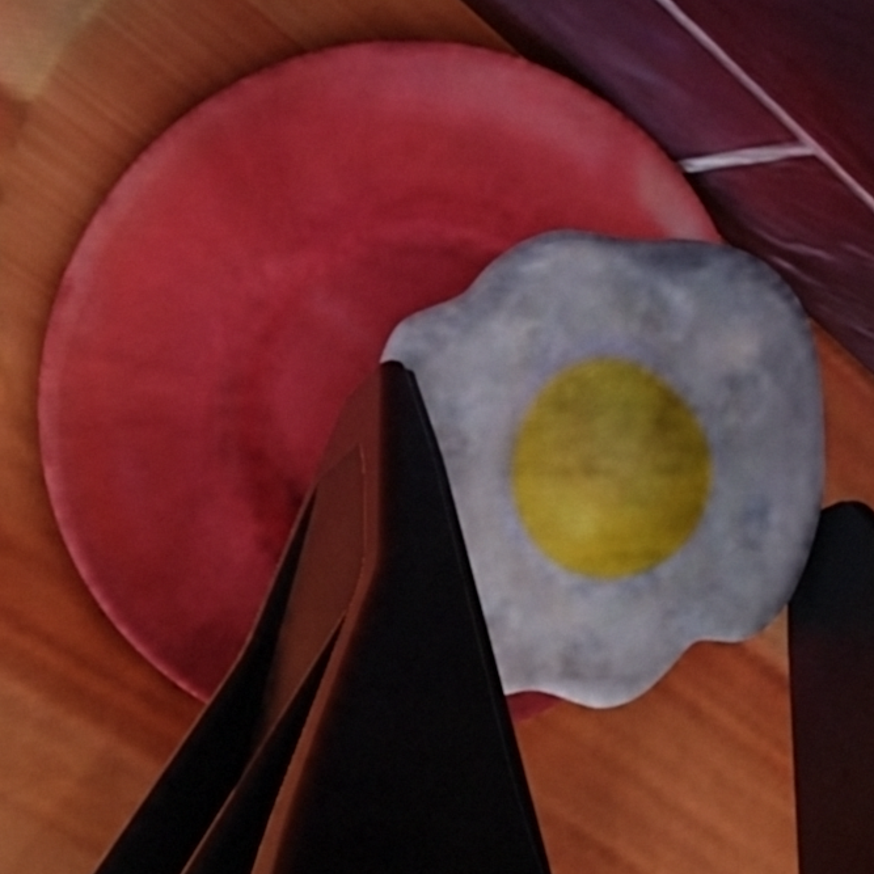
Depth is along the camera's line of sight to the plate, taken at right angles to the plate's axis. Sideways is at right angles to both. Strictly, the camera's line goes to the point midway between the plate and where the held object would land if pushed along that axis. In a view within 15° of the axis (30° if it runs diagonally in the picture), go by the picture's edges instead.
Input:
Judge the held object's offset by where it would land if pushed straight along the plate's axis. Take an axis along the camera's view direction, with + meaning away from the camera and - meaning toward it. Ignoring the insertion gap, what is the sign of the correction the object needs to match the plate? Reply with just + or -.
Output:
-

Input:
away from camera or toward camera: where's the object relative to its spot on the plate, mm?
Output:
away from camera, 8.4 mm
